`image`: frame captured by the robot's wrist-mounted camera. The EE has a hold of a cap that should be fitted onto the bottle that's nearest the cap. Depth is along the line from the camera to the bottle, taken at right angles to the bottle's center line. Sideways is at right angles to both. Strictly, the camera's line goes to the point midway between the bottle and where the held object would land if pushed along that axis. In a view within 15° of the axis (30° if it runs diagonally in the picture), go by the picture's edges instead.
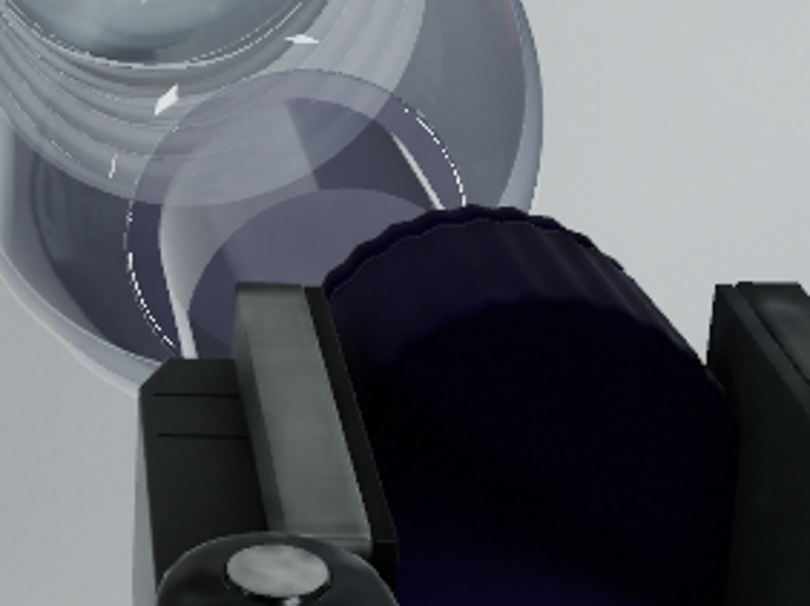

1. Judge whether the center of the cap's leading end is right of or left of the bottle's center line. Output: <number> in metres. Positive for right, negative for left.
0.008

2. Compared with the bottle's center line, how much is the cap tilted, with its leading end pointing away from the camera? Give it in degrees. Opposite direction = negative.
4

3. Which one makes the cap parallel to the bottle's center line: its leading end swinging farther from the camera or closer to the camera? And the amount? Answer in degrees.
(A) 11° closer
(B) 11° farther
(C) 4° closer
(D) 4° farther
C

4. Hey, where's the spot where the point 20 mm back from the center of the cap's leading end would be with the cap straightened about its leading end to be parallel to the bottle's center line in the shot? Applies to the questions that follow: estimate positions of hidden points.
(530, 503)

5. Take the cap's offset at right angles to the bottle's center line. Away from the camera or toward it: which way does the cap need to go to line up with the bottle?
toward

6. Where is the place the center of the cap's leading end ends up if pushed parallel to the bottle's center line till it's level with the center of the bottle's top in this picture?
(401, 256)

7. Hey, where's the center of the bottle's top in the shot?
(299, 240)

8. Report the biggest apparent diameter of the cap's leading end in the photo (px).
389 px

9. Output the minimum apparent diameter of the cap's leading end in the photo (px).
367 px

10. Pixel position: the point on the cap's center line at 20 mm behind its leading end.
(524, 483)

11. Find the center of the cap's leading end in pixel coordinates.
(471, 389)
